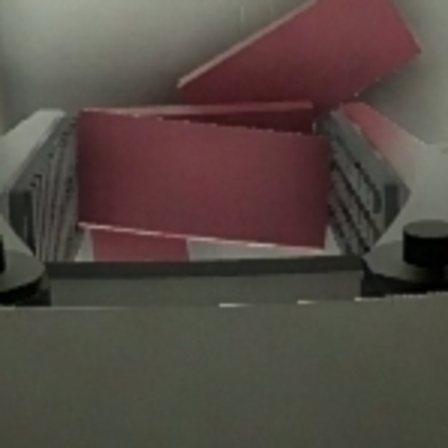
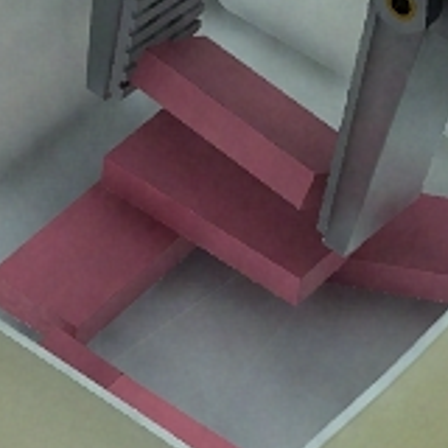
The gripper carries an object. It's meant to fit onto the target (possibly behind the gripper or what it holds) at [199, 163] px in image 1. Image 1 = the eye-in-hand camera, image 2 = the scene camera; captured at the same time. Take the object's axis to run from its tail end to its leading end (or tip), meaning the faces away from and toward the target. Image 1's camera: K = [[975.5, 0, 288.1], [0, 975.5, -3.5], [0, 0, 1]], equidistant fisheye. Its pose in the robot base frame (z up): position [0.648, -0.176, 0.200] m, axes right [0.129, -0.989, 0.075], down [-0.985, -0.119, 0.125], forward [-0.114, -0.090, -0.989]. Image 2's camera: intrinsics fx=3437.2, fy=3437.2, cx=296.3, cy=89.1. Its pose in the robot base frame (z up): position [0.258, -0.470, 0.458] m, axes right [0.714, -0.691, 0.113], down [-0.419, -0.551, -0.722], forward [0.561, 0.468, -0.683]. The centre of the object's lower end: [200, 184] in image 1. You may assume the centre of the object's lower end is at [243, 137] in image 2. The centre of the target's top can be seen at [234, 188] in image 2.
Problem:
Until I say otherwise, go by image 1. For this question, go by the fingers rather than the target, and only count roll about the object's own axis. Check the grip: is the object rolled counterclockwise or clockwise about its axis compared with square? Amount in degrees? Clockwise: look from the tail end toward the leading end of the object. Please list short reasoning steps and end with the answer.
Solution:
Across its leading end, its midline runs from [77, 170] to [325, 197]
Square in the fingers, that would run from [76, 186] to [325, 180]
So it's rolled about 8° clockwise
=> 8° clockwise
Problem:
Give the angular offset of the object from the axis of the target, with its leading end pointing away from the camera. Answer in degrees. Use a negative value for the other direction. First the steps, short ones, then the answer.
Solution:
Leading end at [200, 184]
10 mm back along its center line: [200, 177]
If it were straight, that would be at [200, 202]
The difference has a component of 23.4 px towards the camera
At about 5.52 px/mm, that's 23.4 / 5.52 = 4.2 mm
Its tail end leans asin(4.2 / 10) = 25° that way, so its leading end points away from the camera
=> +25
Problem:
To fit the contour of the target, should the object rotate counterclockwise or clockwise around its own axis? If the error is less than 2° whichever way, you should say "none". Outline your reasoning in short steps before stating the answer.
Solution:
Across its leading end, its midline runs from [77, 170] to [325, 197]
Matched to the target, that would run from [76, 189] to [325, 178]
So it's rolled about 9° clockwise
=> Counterclockwise
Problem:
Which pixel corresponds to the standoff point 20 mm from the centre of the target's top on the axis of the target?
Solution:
[197, 197]
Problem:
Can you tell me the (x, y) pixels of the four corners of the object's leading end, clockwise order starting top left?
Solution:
[84, 116], [329, 143], [320, 251], [70, 224]
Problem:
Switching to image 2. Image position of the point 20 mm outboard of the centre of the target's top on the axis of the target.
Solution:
[245, 108]
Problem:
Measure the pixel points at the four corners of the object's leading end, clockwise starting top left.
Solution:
[121, 76], [190, 68], [367, 198], [299, 210]
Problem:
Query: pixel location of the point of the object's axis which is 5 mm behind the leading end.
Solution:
[253, 113]
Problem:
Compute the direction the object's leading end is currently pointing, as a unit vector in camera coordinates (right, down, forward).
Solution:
[-0.37, 0.86, 0.36]
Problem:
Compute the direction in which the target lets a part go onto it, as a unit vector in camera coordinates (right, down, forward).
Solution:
[-0.11, 0.72, 0.68]
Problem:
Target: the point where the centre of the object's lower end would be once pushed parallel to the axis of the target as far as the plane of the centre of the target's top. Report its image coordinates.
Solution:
[235, 189]
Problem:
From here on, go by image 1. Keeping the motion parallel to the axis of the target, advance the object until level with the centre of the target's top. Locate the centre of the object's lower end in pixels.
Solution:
[201, 163]
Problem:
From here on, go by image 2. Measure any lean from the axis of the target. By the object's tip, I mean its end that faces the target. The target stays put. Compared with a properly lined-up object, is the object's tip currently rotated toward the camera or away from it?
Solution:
The tip is rotated 21° toward the camera.
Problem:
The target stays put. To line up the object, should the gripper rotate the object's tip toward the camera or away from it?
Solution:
Rotate the tip 21° away from the camera.
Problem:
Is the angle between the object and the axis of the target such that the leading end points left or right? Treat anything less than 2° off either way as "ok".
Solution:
Left
